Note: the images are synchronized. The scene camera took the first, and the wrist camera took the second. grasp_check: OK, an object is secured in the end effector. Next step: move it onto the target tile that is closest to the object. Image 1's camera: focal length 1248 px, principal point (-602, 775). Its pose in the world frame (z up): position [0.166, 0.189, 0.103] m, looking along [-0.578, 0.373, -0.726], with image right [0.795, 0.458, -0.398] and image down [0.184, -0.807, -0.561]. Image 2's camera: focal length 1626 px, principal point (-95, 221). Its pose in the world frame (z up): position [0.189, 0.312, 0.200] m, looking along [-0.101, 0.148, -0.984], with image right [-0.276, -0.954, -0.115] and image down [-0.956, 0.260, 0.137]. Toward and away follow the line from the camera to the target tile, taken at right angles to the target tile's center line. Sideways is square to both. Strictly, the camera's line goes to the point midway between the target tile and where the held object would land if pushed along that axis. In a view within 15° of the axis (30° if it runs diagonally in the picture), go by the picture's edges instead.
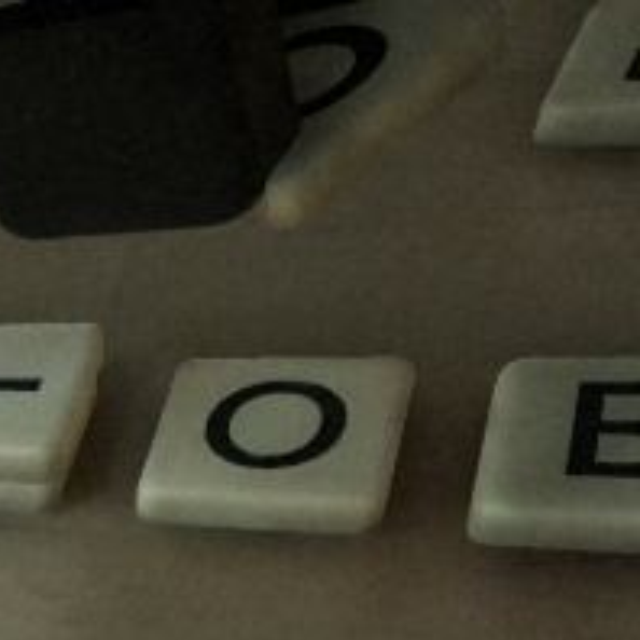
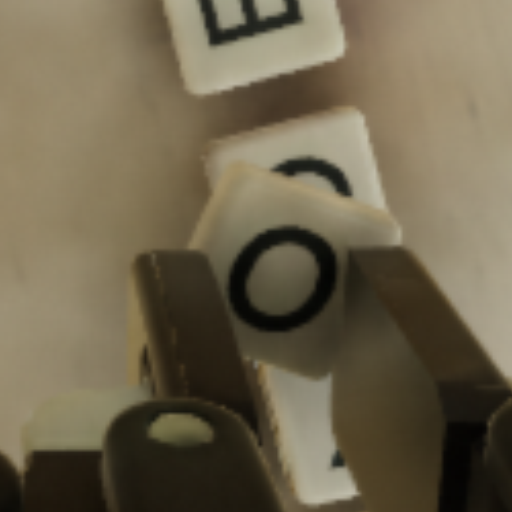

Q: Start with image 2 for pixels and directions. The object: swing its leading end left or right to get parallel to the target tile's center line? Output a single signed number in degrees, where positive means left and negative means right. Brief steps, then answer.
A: Leading end at (274, 264)
10 mm back along its center line: (297, 305)
If it were straight, that would be at (285, 281)
The difference has a component of 13.6 px right
At about 10.42 px/mm, that's 13.6 / 10.42 = 1.3 mm
Its back end leans asin(1.3 / 10) = 7° that way, so its leading end points left
So: -7

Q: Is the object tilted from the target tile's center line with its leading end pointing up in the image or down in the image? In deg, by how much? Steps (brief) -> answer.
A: Leading end at (274, 264)
10 mm back along its center line: (297, 305)
If it were straight, that would be at (285, 281)
The difference has a component of 24.6 px down in the image
At about 10.05 px/mm, that's 24.6 / 10.05 = 2.4 mm
Its back end leans asin(2.4 / 10) = 14° that way, so its leading end points up in the image
So: 14 degrees up

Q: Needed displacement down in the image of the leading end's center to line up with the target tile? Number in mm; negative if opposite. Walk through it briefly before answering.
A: Leading end at (274, 264), target tile at (301, 203)
Gap along the axis ≈ 25.2 mm
Pushed straight on, it lands at (251, 230)
Its miss has a component of 27.4 px down in the image
Scale that way ≈ 8.35 px/mm
Offset = 27.4 / 8.35 = 3.3 mm
So: -3.3
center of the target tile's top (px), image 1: (274, 422)
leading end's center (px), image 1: (301, 127)
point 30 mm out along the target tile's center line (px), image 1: (319, 117)
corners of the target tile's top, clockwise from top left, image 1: (178, 353), (421, 351), (387, 503), (133, 491)
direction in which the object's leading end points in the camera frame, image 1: [0.62, 0.54, 0.56]
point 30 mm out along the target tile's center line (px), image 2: (338, 241)
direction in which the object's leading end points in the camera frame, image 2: [-0.02, -0.38, 0.93]
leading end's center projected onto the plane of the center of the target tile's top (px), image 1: (267, 375)
